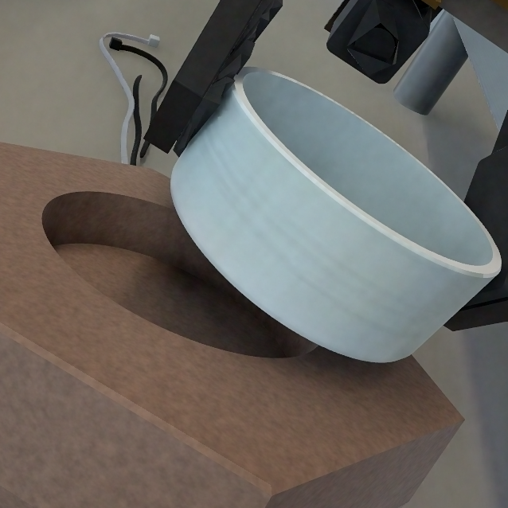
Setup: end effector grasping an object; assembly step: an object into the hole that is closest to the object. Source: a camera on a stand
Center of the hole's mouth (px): (187, 263)
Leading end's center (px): (294, 250)
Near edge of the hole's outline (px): (145, 319)
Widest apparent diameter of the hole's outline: 306 px
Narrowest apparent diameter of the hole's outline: 113 px
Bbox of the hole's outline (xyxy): [42, 191, 322, 357]
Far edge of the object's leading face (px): (312, 204)
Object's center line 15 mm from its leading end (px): (333, 201)
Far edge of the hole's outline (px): (214, 227)
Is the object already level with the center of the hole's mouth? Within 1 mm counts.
No
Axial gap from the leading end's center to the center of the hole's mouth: 14.5 mm
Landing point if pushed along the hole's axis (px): (267, 301)
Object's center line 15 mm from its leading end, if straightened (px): (324, 193)
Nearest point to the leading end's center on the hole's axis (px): (212, 211)
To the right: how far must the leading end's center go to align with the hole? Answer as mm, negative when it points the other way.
-21.2
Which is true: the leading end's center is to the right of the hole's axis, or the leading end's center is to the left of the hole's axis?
Right
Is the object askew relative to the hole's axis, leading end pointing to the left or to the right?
Left
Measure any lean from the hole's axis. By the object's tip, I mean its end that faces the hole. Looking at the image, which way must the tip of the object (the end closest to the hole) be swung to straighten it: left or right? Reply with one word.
right
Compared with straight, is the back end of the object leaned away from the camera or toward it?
Toward the camera
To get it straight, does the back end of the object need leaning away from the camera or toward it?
Away from the camera
